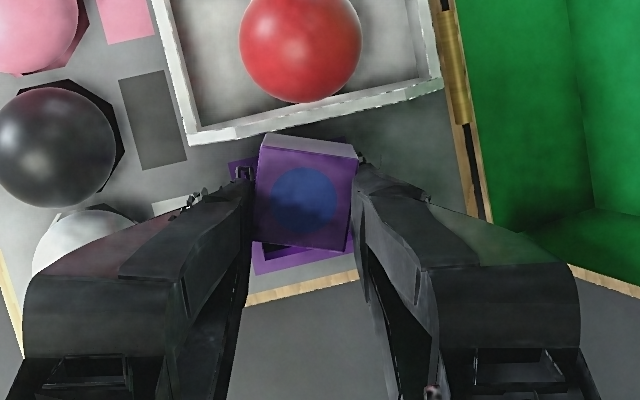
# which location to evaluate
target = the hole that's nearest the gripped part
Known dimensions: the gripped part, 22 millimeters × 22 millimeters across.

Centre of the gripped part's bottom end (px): (303, 181)
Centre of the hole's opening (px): (299, 207)
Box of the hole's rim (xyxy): [243, 152, 353, 260]
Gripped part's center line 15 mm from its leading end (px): (303, 193)
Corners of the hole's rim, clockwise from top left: (243, 172), (336, 152), (353, 240), (263, 260)
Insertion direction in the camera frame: [-0.10, -0.18, 0.98]
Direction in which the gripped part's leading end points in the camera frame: [-0.02, -0.22, 0.97]
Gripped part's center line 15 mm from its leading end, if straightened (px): (308, 191)

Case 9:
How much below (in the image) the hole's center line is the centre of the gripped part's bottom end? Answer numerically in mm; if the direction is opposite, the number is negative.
-9

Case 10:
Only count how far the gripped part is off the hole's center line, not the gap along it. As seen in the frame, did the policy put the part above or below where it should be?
Above

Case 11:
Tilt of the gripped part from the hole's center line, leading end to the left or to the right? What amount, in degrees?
4.5° right

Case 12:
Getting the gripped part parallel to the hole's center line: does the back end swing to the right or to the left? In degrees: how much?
4.5° right

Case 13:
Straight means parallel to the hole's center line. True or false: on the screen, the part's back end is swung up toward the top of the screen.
False

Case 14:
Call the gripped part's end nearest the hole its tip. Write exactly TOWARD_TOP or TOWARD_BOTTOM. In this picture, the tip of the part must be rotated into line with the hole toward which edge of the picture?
TOWARD_BOTTOM

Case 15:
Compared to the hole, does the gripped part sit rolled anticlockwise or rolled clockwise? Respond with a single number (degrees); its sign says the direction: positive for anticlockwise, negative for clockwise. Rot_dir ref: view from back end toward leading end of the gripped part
-19.6

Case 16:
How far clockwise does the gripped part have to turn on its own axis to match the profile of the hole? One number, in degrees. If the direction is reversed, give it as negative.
-19.6

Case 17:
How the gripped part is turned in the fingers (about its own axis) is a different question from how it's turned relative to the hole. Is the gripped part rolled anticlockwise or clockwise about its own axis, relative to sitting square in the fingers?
Clockwise
